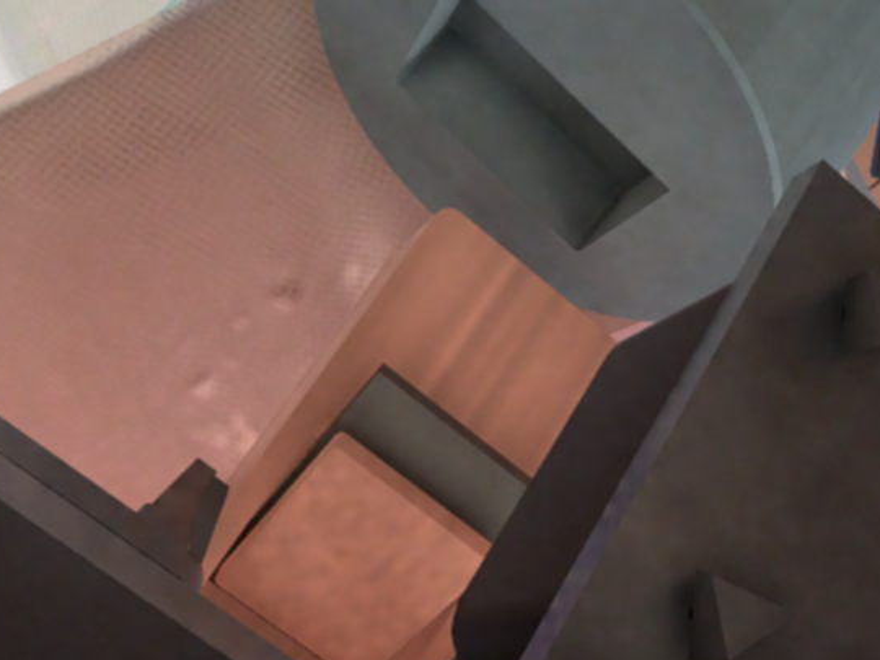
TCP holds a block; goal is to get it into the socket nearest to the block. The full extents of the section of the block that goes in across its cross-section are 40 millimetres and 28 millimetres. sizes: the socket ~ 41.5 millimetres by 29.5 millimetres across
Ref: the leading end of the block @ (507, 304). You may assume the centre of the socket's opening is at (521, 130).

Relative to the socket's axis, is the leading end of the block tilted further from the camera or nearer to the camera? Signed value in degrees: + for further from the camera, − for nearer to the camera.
1
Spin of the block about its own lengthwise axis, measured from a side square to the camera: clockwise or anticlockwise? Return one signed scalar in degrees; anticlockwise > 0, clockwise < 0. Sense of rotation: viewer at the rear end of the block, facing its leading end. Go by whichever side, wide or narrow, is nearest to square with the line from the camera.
-12
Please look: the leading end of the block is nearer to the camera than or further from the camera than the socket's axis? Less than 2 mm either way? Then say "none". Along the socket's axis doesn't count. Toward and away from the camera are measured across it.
Further
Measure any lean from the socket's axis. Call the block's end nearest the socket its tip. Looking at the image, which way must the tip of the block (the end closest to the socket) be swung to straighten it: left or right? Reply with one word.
right
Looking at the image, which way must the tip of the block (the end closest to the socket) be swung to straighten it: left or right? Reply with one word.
right
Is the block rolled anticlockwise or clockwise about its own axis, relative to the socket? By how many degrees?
Clockwise, 2°
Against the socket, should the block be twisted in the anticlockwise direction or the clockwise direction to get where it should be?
anticlockwise
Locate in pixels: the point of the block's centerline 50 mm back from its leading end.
(343, 546)
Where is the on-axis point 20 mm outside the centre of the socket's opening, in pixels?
(442, 222)
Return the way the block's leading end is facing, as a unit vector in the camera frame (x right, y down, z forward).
[0.55, -0.80, 0.25]
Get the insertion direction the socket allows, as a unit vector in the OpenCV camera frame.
[0.62, -0.75, 0.23]
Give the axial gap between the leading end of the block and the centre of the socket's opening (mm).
13.2 mm
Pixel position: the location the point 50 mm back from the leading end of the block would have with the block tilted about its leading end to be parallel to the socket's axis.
(321, 530)
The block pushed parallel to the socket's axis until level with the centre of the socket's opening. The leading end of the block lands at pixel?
(552, 249)
